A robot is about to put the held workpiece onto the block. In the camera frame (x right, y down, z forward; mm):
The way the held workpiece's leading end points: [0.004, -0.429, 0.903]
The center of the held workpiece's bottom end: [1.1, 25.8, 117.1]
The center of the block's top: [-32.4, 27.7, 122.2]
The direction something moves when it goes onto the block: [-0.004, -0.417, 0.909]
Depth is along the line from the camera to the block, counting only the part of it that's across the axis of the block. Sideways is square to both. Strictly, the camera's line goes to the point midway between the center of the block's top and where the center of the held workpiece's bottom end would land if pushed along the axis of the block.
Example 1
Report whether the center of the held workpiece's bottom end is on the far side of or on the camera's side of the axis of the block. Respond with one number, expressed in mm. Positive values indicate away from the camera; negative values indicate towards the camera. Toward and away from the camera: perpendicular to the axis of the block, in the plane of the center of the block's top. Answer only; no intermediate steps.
-10.5

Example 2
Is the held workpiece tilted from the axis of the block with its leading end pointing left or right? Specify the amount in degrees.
0°

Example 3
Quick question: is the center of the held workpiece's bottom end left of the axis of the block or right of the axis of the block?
Right

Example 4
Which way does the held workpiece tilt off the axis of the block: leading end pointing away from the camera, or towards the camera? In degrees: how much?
1° towards
